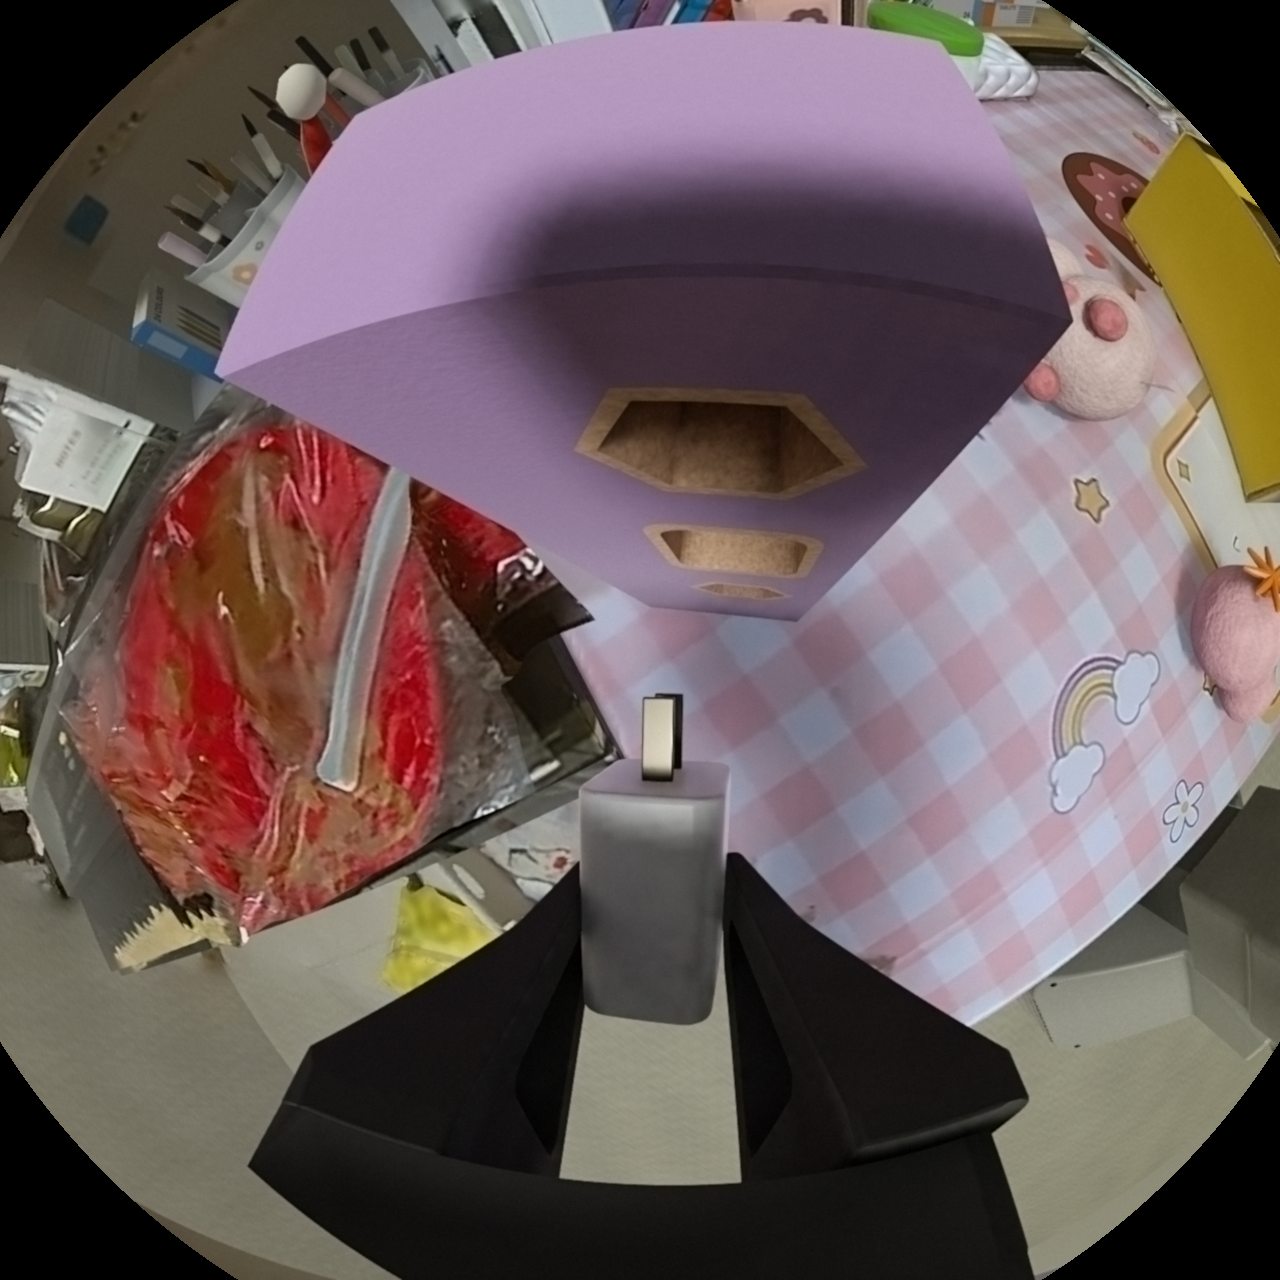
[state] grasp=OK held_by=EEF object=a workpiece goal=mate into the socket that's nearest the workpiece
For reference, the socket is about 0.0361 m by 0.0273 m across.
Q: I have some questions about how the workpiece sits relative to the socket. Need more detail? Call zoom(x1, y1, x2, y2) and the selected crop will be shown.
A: zoom(380, 390, 1000, 1010)
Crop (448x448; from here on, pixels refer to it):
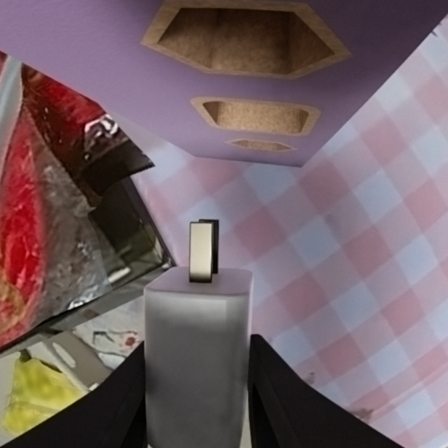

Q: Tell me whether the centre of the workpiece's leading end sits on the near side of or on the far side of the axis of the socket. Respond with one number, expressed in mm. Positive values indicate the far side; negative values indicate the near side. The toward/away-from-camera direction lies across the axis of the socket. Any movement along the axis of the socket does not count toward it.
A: -4

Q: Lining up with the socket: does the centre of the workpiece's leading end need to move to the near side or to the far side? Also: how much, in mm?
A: 4 mm to the far side
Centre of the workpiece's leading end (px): [205, 220]
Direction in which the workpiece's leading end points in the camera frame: [0.01, -1.00, 0.05]

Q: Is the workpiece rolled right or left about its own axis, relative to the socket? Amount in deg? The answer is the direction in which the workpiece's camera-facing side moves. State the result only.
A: 0°

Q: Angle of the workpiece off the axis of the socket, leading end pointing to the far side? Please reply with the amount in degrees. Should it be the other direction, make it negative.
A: 1

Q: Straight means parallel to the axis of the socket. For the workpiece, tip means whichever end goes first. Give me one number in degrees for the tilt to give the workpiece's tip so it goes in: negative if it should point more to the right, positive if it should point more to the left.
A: -6°

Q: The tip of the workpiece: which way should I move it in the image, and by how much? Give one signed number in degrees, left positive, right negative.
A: -6°
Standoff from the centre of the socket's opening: 30 mm
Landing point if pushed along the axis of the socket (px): [217, 112]
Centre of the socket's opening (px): [257, 119]
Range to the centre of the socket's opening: 10.8 cm

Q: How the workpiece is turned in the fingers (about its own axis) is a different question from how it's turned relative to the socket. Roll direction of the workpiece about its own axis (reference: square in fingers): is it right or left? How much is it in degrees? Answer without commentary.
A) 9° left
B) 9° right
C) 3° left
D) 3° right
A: A
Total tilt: 6°
